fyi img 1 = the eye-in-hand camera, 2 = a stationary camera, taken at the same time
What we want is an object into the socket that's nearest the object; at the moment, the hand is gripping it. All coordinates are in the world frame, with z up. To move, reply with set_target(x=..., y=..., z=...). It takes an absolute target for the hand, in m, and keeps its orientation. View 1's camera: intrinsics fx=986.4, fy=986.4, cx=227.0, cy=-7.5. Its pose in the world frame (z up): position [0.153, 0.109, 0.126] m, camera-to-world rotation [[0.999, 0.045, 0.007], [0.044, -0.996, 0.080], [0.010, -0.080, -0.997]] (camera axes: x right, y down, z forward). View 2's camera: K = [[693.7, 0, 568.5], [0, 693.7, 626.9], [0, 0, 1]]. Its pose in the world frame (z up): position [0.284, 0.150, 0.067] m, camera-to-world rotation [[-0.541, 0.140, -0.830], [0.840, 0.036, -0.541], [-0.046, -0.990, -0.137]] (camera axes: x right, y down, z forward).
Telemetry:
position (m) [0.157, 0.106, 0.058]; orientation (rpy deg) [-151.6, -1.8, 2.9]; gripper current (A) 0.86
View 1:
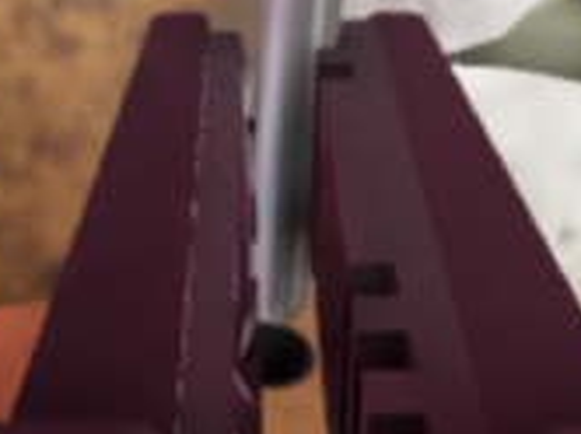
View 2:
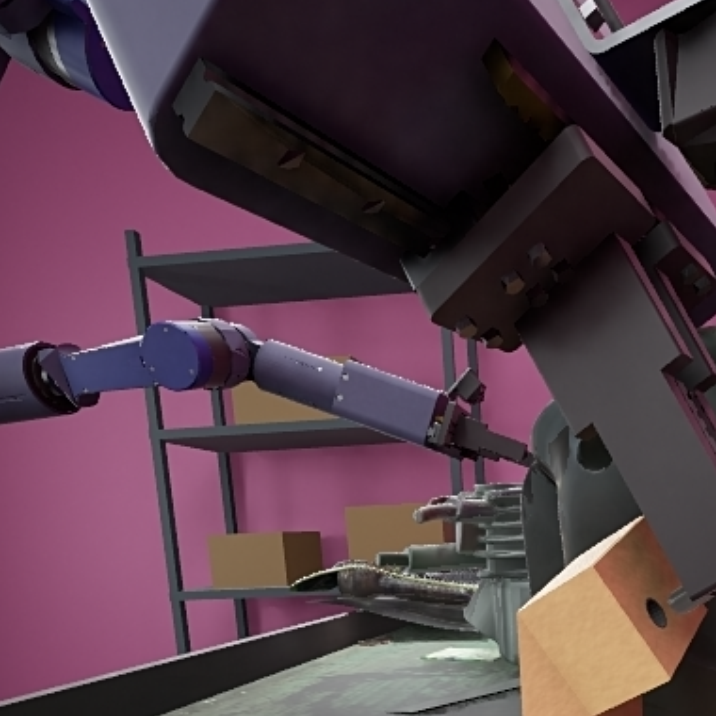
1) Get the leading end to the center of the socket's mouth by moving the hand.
set_target(x=0.157, y=0.102, z=0.056)
